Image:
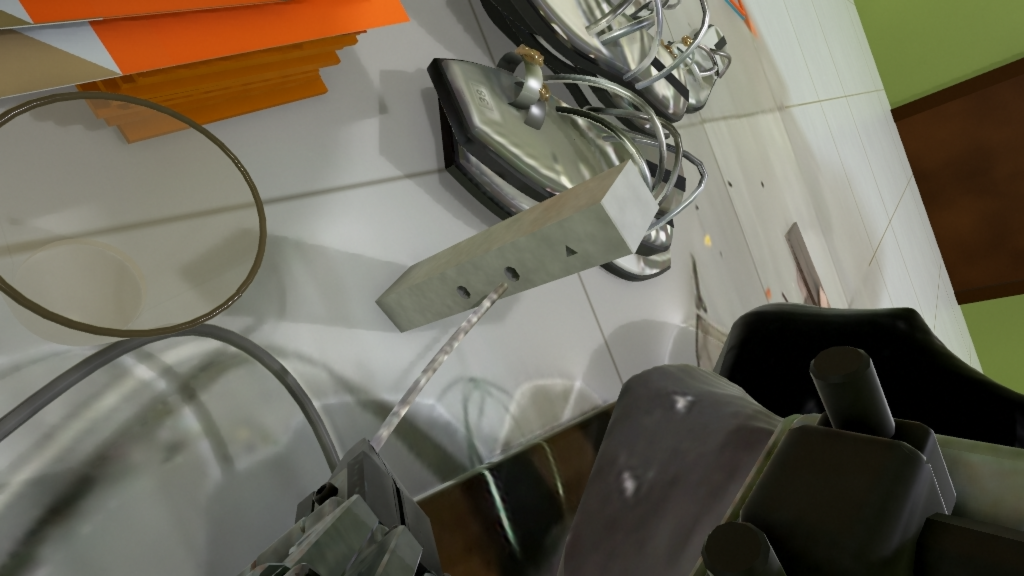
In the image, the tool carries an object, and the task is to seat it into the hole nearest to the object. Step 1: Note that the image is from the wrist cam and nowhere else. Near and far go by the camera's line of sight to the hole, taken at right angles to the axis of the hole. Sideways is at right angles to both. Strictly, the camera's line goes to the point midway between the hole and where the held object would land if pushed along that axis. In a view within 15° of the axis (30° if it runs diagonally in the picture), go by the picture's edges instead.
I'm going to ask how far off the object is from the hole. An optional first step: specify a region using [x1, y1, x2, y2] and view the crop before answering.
[450, 230, 550, 330]
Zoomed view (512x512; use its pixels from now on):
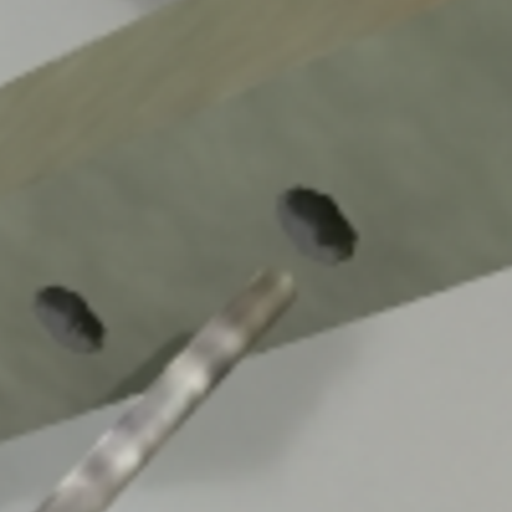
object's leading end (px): (278, 283)
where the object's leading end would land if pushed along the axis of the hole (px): (333, 212)

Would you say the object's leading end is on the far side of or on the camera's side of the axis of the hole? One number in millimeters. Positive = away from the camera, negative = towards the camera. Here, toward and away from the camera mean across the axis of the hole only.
-3

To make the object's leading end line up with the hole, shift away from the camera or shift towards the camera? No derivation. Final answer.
away
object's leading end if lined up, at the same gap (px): (260, 296)
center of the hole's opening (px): (315, 226)
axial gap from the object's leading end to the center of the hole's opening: 10 mm
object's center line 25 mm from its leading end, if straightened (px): (124, 482)
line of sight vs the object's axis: 49°
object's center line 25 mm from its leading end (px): (123, 483)
